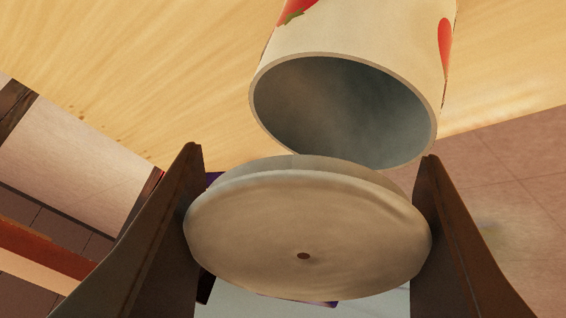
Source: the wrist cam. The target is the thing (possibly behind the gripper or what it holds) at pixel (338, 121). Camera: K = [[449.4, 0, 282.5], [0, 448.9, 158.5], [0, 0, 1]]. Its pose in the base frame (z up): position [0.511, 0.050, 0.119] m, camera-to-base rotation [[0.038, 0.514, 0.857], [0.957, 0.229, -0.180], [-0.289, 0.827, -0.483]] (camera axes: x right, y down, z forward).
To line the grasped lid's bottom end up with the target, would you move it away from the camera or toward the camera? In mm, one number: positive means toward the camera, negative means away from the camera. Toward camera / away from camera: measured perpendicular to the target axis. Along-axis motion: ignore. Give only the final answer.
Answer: -3.6
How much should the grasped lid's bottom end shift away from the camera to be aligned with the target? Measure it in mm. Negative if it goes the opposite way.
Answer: 3.6
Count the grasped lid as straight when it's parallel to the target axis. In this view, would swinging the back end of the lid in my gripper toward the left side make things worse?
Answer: No
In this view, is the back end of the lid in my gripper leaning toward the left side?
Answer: No
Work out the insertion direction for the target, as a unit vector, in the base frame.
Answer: [0.00, 0.00, -1.00]
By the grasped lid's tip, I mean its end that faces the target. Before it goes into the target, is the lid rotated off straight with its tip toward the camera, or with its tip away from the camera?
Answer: It's rotated with its tip away from the camera.
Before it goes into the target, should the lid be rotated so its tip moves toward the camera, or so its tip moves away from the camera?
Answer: It should be rotated so its tip moves toward the camera.
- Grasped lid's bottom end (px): (306, 220)
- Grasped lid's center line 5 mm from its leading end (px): (304, 243)
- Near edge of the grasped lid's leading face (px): (321, 154)
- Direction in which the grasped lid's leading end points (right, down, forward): [0.09, -0.77, 0.63]
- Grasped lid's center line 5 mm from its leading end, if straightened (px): (299, 244)
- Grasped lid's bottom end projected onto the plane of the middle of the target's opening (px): (338, 112)
